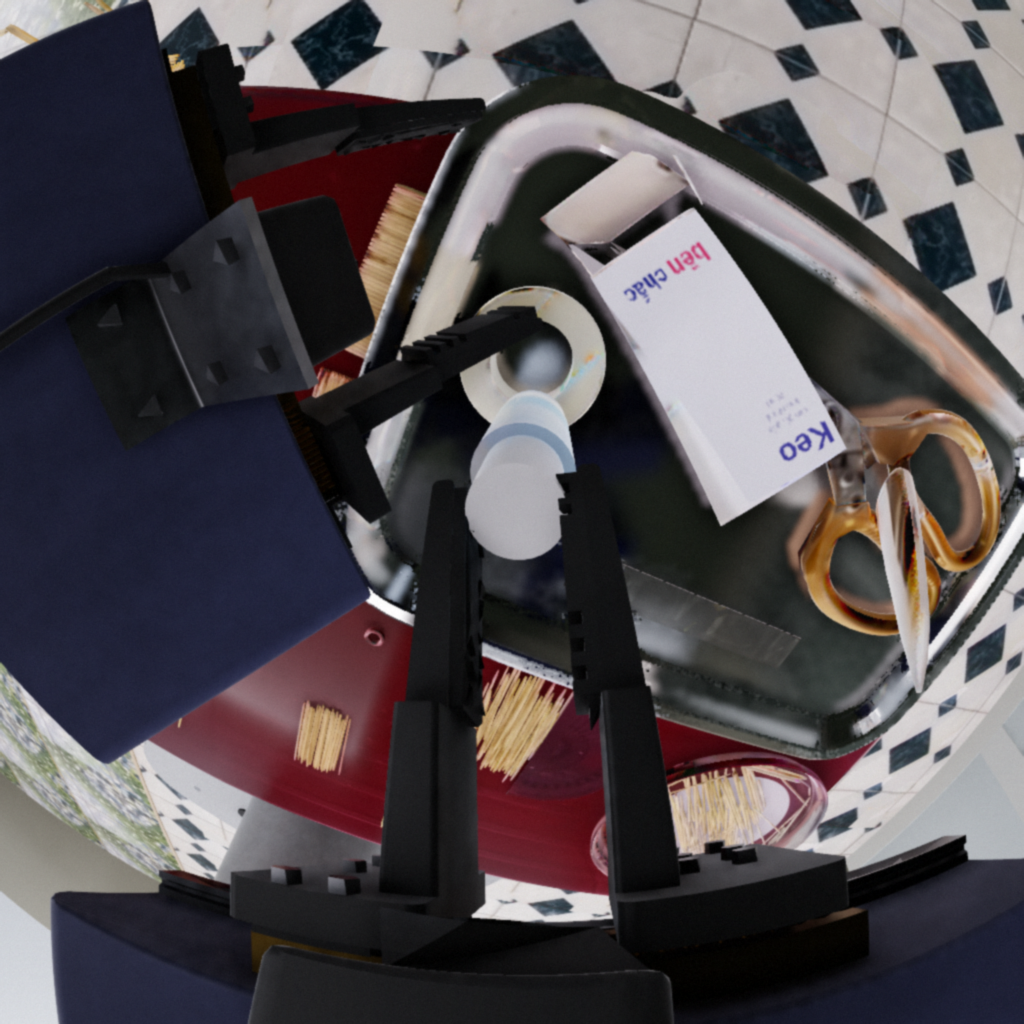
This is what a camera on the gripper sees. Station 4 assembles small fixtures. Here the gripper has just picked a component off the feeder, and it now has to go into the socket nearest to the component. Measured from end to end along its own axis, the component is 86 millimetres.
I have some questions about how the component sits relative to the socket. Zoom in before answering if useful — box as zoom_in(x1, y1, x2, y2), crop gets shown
zoom_in(380, 270, 700, 590)
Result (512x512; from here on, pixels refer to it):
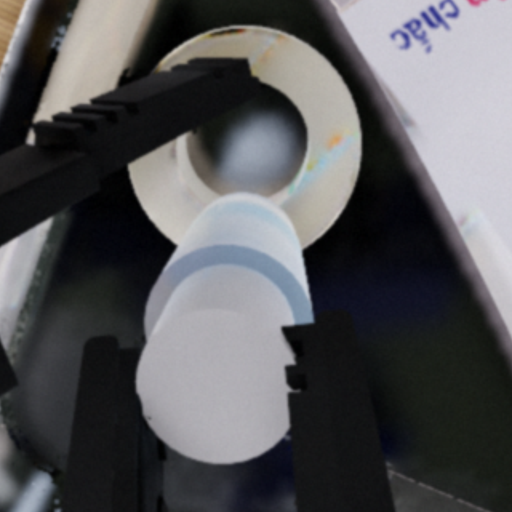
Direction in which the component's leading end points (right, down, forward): [0.07, -0.33, 0.94]
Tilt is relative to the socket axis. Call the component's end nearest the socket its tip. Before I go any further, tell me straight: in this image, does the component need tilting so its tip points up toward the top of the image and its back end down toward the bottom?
Yes
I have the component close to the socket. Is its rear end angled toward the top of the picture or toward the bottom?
Top
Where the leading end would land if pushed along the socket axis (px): (245, 239)
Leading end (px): (244, 244)
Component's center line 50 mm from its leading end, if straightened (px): (226, 328)
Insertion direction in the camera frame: [0.09, -0.40, 0.91]
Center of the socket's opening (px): (242, 148)
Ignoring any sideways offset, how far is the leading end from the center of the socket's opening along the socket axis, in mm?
Hard to tell from nearly end-on: roughly 0 to 15 mm. A side view would settle it.
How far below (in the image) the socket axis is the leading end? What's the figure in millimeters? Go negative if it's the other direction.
19
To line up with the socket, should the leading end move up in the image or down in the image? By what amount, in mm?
Up, 19 mm
